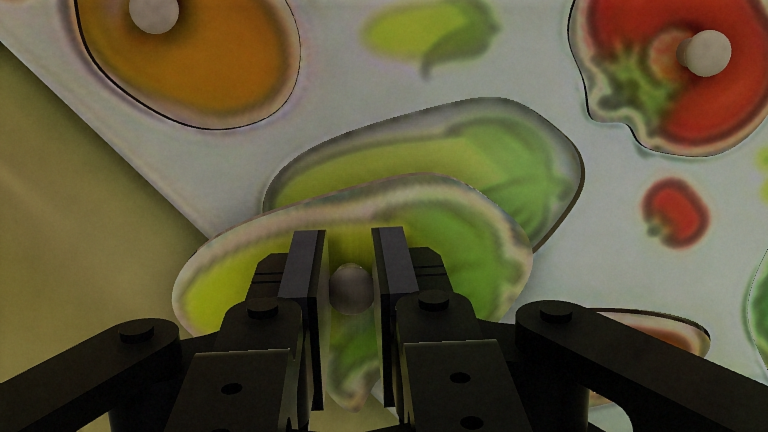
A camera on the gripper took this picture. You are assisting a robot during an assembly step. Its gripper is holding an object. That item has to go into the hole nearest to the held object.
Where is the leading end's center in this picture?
(359, 282)
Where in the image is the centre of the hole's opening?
(429, 200)
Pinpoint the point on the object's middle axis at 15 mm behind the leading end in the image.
(361, 304)
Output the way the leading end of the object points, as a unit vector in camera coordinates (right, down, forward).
[-0.07, -0.22, 0.97]
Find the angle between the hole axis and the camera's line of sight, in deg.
15°
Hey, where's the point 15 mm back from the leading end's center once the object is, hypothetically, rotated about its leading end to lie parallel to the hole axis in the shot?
(361, 305)
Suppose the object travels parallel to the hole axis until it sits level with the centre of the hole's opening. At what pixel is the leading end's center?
(356, 257)
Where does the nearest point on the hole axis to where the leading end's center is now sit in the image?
(440, 219)
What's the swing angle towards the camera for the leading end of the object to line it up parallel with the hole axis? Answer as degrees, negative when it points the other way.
+1
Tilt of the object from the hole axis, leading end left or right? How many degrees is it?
left, 1°
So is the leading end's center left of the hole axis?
yes
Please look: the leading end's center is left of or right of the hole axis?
left
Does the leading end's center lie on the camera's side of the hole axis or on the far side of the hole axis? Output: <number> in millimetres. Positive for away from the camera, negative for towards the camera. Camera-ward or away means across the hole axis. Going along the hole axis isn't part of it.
+9.1
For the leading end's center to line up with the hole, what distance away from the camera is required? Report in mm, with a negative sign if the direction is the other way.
-9.1
